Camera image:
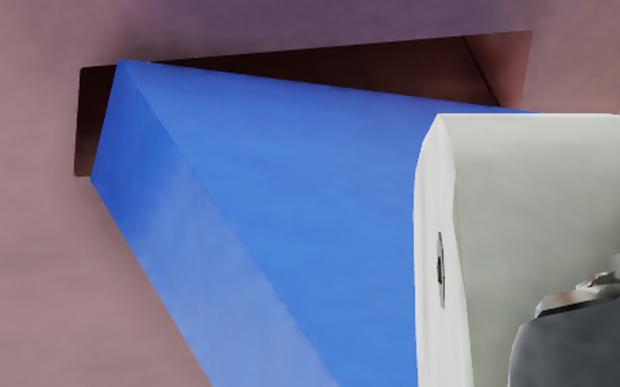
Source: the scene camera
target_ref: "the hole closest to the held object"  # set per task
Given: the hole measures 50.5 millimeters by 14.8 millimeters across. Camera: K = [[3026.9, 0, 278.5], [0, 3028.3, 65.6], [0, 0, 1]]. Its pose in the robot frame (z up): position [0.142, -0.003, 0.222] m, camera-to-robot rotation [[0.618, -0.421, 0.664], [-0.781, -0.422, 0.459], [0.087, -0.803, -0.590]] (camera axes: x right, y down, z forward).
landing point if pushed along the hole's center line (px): (306, 106)

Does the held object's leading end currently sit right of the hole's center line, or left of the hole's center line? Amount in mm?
0 mm

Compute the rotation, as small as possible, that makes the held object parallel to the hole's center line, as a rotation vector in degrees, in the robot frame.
[12, -9, -1]
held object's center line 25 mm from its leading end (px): (400, 243)

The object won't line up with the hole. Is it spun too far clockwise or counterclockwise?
It's spun 13° too far clockwise.

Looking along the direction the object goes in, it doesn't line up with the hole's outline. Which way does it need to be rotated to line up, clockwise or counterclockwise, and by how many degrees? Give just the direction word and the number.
counterclockwise 13
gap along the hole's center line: 7 mm
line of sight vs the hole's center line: 41°
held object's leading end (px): (324, 146)

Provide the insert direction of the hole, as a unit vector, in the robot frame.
[0.60, 0.80, 0.00]
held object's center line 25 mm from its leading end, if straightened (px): (391, 299)

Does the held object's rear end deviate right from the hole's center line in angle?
yes

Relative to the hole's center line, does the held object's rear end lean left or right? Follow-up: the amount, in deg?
right, 7°
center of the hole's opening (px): (304, 103)
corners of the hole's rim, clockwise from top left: (80, 67), (533, 29), (515, 136), (73, 177)

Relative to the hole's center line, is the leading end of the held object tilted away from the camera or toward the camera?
away

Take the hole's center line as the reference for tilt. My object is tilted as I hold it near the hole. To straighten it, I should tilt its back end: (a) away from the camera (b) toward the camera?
a
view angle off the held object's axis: 29°

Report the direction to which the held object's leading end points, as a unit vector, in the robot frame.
[0.56, 0.79, -0.26]
